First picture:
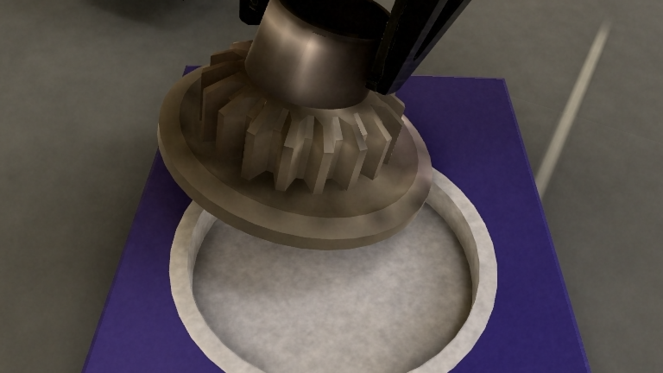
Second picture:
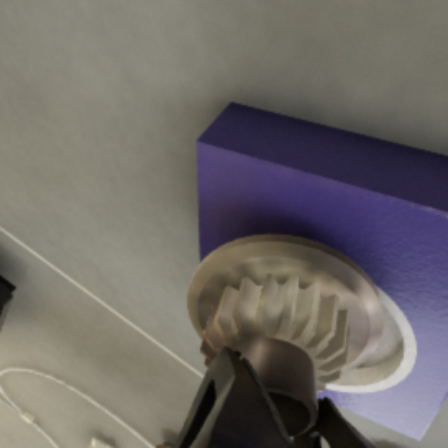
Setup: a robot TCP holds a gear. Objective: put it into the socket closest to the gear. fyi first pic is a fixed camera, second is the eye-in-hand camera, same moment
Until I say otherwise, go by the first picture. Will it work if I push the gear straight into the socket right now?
No. Swing the gear's tail end 13° left and 4° toward the camera, pivoting on its leading end. Shift the gear 1.10 cm right and 2.52 cm toward the camera. Then push it straight in.

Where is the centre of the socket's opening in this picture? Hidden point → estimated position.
x=334, y=246

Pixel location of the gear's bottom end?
x=296, y=149

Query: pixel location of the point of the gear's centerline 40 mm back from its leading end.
x=332, y=25

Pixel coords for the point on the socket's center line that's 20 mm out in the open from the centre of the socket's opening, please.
x=336, y=196

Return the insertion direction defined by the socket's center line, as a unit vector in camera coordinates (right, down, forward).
[-0.03, 0.71, 0.70]

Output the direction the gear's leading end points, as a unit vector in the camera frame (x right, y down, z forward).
[-0.26, 0.74, 0.62]

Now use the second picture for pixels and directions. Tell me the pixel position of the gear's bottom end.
x=282, y=307

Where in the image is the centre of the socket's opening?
x=312, y=327

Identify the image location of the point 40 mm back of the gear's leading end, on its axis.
x=270, y=398

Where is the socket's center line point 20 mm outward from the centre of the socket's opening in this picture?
x=298, y=365

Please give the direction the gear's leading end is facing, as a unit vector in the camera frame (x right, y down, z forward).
[0.19, -0.54, 0.82]

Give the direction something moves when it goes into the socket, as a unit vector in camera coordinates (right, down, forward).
[0.41, -0.56, 0.72]

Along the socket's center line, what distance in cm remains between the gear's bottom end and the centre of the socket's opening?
1.32 cm

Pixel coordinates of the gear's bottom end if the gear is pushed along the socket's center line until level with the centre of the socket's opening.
x=293, y=284

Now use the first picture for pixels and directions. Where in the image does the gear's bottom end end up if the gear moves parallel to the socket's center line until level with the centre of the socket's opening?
x=297, y=182
